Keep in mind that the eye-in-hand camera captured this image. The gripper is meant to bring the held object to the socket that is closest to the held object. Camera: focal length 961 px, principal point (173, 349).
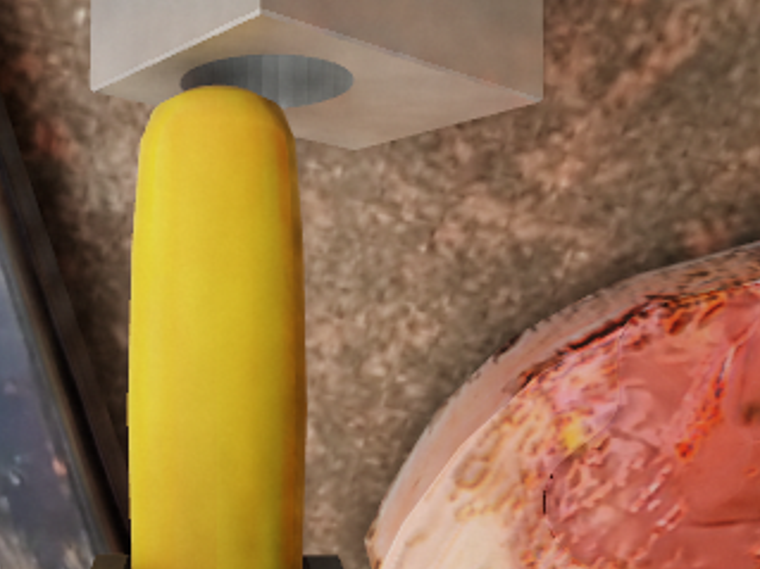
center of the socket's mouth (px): (266, 84)
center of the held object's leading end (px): (217, 99)
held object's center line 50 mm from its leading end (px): (217, 408)
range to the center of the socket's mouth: 16.5 cm
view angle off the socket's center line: 72 degrees
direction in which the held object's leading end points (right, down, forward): [0.01, -0.99, 0.11]
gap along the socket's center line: 3.5 mm
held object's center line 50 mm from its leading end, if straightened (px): (215, 408)
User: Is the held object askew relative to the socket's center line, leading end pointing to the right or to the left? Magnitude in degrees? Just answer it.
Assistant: 0 degrees
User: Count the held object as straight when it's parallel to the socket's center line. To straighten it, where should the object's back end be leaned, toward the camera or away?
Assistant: It should be leaned away from the camera.
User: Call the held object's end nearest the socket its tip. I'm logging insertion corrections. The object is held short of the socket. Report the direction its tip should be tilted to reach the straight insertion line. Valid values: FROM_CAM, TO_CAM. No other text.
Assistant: TO_CAM
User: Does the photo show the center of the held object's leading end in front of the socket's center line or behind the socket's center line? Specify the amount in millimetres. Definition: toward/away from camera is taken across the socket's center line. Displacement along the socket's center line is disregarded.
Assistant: in front, 3.5 mm
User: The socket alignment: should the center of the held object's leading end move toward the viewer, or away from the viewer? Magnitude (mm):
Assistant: away, 3.5 mm
